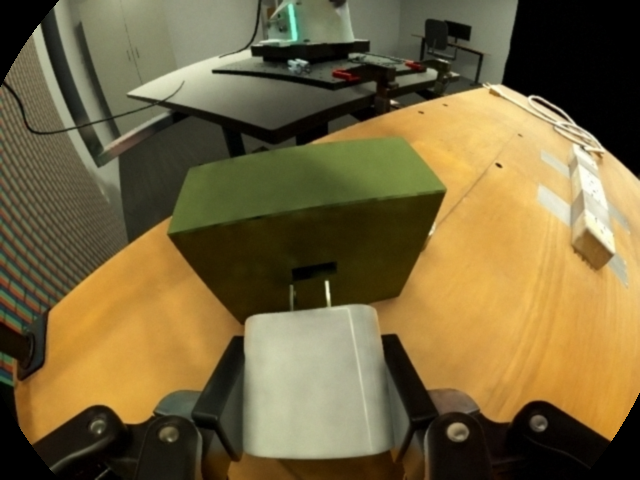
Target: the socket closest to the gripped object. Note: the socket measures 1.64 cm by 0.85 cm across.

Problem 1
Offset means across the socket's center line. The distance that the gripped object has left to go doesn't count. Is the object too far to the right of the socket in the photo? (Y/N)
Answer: N

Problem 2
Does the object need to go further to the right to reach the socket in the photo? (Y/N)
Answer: Y

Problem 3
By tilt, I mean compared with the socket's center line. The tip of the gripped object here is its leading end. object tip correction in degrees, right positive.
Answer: -7

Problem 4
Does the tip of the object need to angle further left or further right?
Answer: Further left

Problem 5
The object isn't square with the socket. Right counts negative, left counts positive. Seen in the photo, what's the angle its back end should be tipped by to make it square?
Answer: -7°

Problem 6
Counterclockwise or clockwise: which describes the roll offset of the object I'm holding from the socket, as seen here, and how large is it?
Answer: Counterclockwise, 6°.

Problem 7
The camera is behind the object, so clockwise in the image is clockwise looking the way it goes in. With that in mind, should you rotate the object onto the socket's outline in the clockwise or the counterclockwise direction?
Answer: Rotate it in the clockwise direction.

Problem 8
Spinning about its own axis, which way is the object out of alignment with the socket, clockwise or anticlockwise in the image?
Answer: It's out anticlockwise.

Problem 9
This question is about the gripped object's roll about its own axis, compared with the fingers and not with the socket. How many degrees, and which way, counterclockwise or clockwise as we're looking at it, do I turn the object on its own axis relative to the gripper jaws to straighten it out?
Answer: 8 degrees clockwise

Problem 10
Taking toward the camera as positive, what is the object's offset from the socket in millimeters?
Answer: -4.3 mm

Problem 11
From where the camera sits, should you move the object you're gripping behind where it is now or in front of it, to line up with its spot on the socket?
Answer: In front

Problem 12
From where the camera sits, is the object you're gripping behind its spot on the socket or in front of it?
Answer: Behind
